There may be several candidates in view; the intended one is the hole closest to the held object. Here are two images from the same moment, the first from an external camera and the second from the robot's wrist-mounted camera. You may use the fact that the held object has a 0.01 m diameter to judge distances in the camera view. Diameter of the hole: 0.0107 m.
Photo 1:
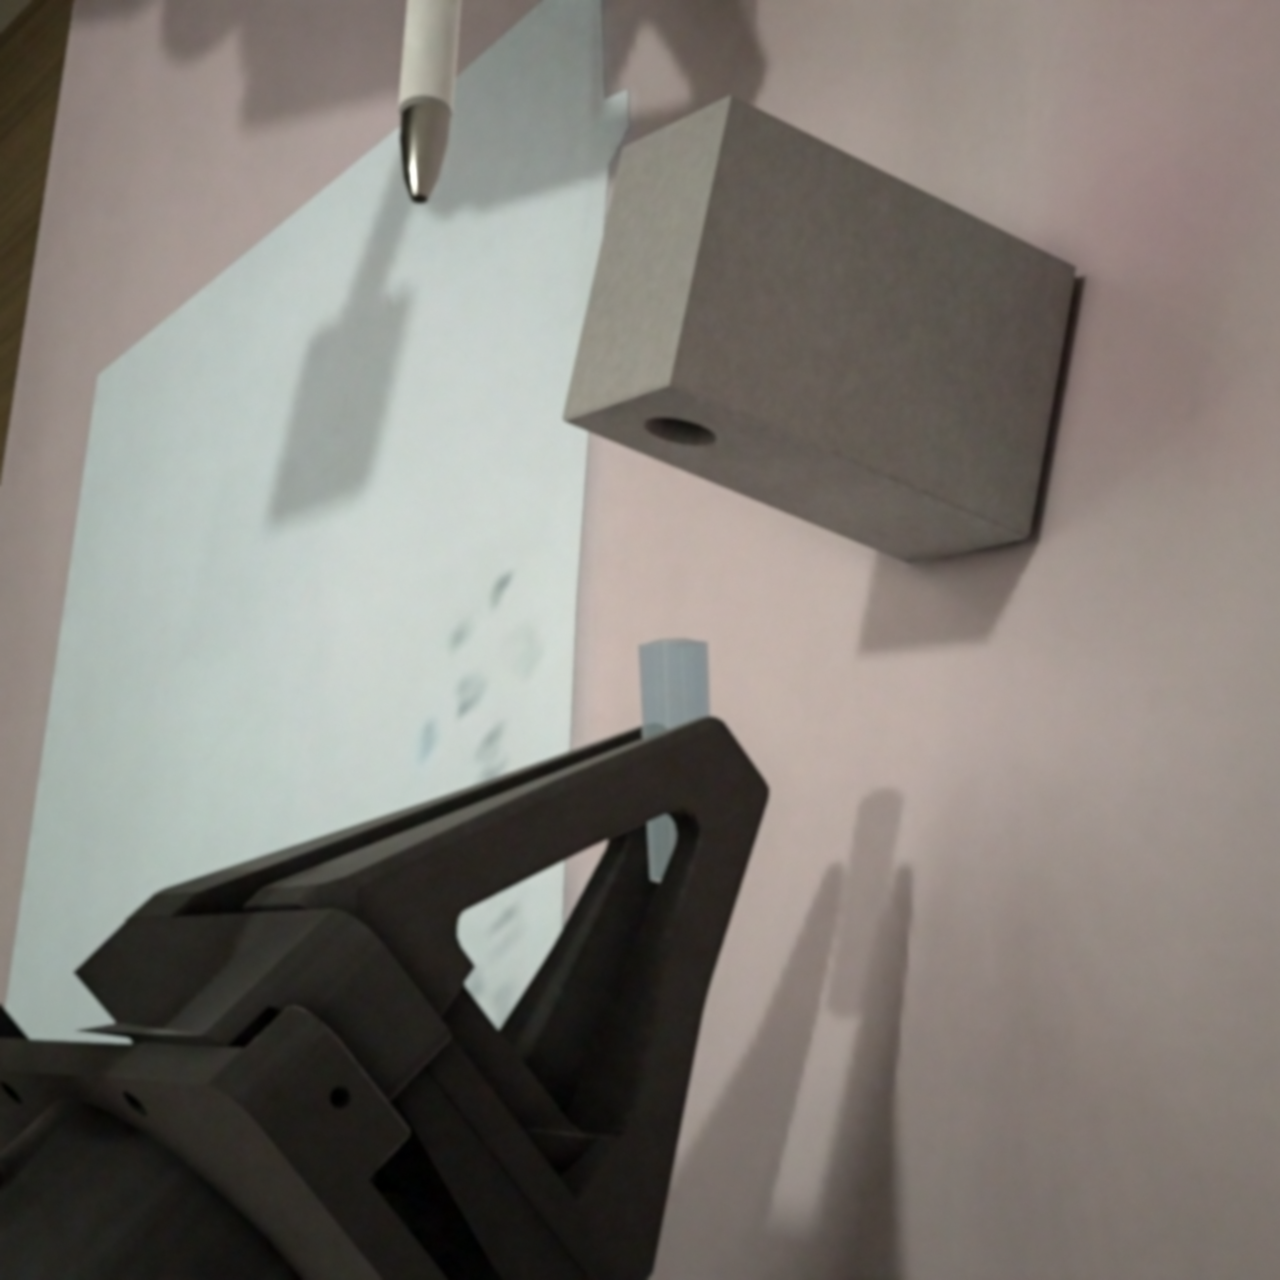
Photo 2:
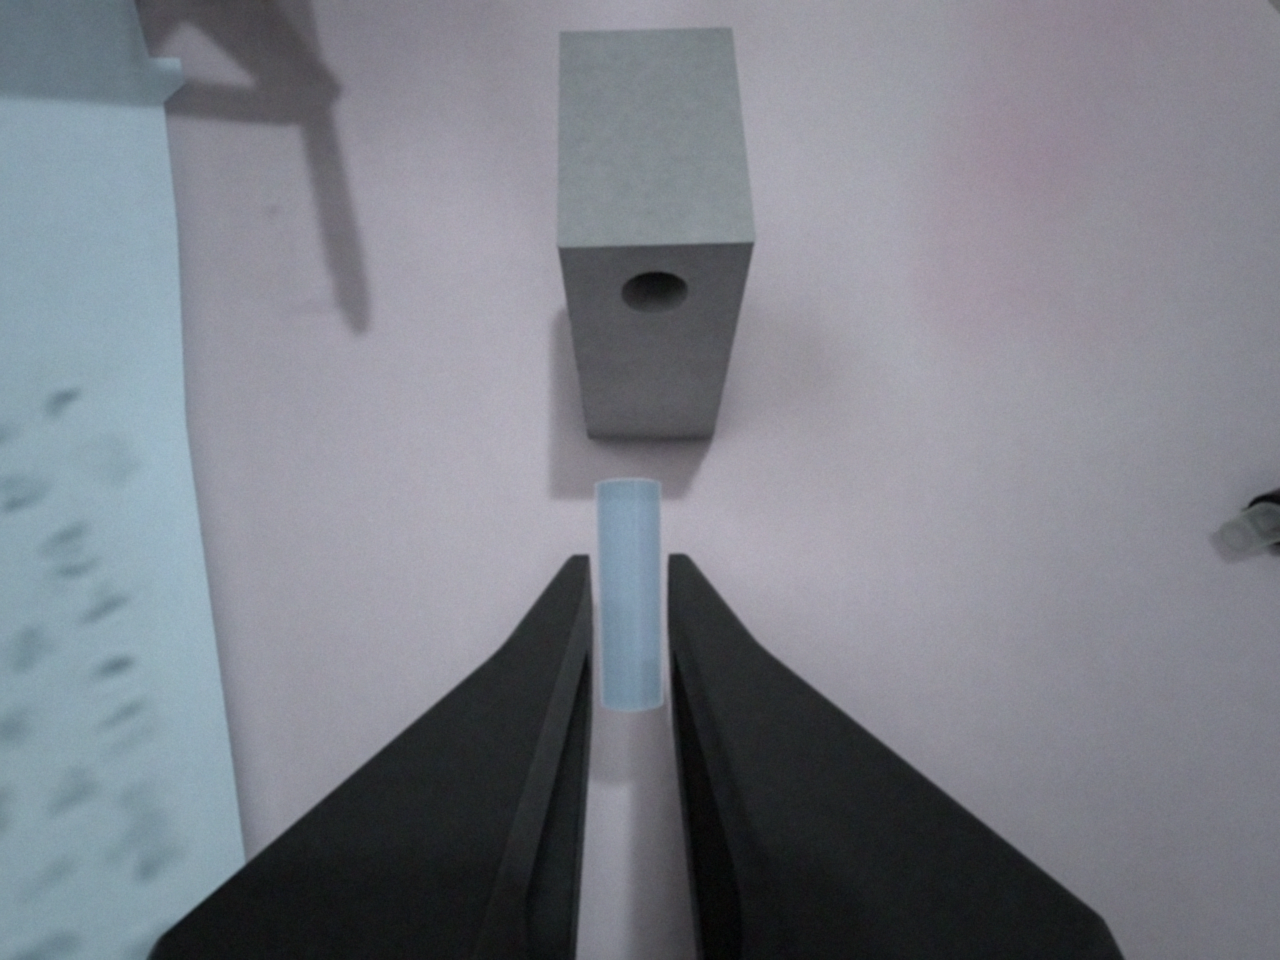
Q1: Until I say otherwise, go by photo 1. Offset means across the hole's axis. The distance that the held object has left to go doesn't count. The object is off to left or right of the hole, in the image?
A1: Right
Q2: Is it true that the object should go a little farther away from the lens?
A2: No
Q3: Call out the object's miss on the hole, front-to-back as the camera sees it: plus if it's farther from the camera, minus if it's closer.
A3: +8.9 mm
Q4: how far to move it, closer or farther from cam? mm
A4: closer, 8.9 mm
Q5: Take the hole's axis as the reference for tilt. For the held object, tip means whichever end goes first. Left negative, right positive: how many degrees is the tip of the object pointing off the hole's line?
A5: -14°
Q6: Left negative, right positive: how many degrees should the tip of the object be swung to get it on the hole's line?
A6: 14°
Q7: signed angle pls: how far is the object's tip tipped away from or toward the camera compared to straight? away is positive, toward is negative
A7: -9°
